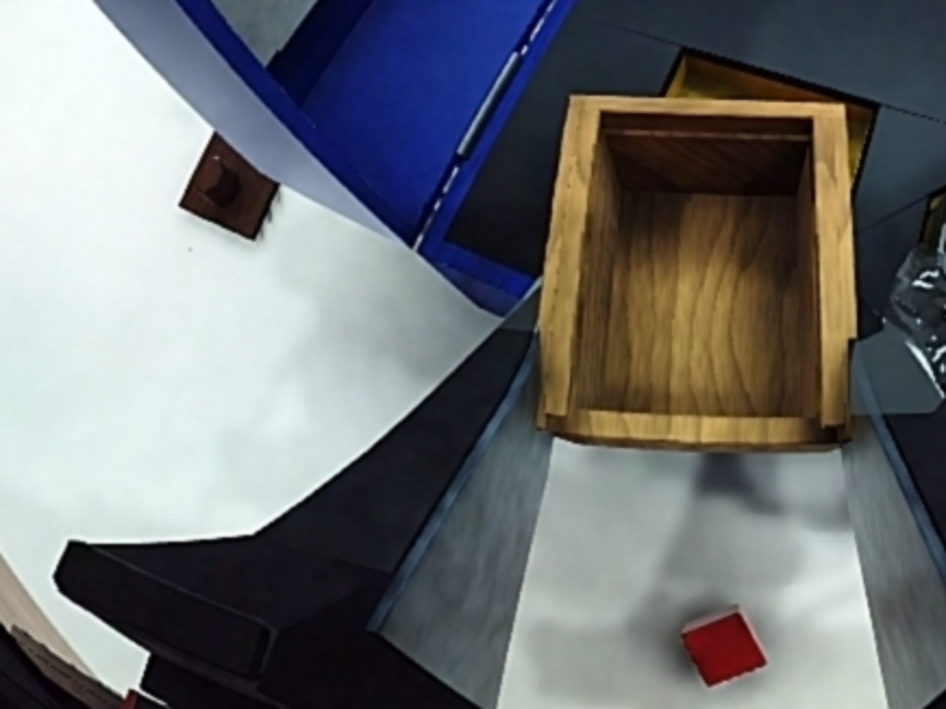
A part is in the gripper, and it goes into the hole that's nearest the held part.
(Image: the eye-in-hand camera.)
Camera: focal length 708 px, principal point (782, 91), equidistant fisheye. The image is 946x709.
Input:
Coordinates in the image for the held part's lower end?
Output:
(705, 312)
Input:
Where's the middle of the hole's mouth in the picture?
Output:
(741, 177)
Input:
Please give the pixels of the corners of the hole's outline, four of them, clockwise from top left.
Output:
(682, 46), (879, 103), (814, 334), (585, 258)
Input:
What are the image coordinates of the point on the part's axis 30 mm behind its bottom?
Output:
(699, 264)
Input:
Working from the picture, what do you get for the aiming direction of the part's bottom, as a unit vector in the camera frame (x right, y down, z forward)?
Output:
[-0.07, 0.53, 0.85]
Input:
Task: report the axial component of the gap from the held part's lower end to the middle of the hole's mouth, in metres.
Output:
0.008 m
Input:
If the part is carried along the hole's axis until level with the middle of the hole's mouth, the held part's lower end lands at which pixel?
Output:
(706, 321)
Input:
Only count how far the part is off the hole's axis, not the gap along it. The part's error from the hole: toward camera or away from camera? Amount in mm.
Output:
Toward camera, 32 mm.
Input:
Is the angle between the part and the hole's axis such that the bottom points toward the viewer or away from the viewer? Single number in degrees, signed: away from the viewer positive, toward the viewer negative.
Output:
0
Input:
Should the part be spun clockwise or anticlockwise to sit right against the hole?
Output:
clockwise
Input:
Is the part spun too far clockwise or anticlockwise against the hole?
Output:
anticlockwise
